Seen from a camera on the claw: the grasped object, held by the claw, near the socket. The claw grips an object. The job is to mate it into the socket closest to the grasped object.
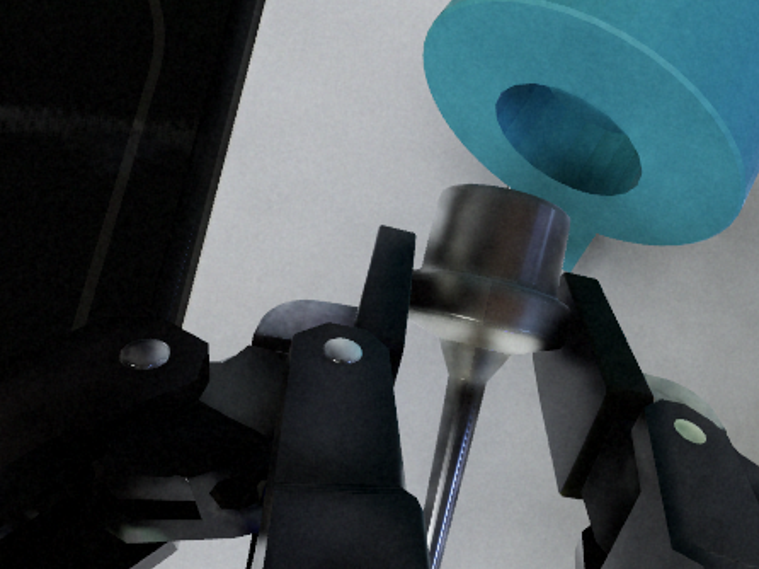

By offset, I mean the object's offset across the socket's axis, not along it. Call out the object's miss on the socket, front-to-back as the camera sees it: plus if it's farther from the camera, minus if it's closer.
-4.6 mm
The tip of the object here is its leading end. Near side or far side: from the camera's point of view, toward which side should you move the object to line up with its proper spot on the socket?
Far side
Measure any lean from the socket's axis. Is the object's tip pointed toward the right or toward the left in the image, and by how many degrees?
Toward the left, 20°
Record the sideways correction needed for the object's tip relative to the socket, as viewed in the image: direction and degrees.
Right, 20°
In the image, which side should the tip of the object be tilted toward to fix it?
Right
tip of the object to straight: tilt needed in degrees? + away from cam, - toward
+5°
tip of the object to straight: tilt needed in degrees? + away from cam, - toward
+5°
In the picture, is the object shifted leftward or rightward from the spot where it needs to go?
It's shifted leftward.
